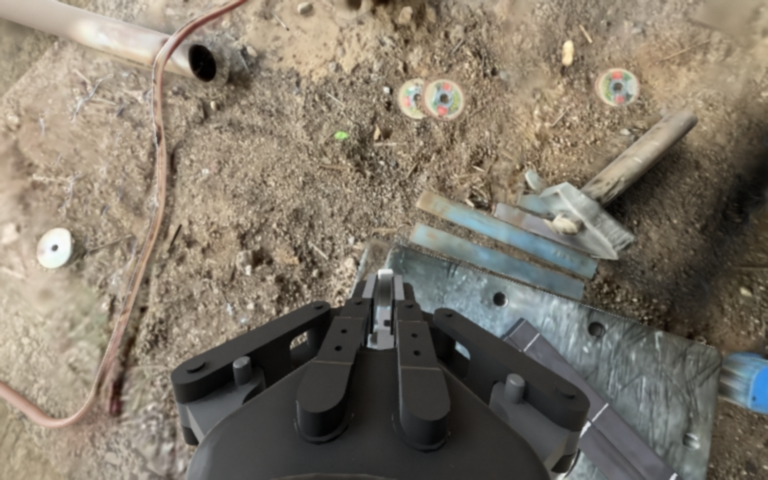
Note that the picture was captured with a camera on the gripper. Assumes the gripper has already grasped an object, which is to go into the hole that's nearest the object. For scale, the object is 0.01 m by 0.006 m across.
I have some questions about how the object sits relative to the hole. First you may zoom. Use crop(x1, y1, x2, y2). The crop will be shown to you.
crop(330, 250, 460, 380)
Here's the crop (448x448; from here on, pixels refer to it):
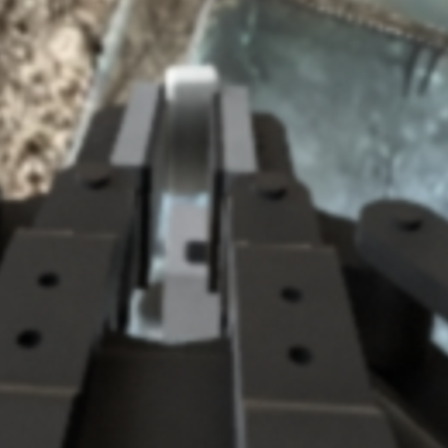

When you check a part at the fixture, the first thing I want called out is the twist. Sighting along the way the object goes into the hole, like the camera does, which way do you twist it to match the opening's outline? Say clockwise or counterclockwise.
clockwise

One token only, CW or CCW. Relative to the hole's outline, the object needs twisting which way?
CW

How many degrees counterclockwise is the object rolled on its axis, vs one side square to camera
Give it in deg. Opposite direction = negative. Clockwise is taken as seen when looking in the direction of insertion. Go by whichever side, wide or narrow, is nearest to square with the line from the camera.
12

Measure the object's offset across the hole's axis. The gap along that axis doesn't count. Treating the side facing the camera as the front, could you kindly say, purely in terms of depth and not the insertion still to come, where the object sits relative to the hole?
In front of it

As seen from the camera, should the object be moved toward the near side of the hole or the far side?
far
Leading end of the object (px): (188, 189)
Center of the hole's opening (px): (210, 253)
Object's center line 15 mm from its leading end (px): (190, 127)
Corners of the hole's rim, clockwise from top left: (186, 241), (233, 243), (234, 265), (185, 262)
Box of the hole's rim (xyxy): [185, 241, 234, 265]
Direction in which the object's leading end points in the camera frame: [-0.03, 0.92, 0.39]
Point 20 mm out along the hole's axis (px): (214, 182)
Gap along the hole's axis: 25.7 mm
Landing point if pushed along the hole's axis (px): (183, 284)
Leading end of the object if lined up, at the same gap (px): (216, 160)
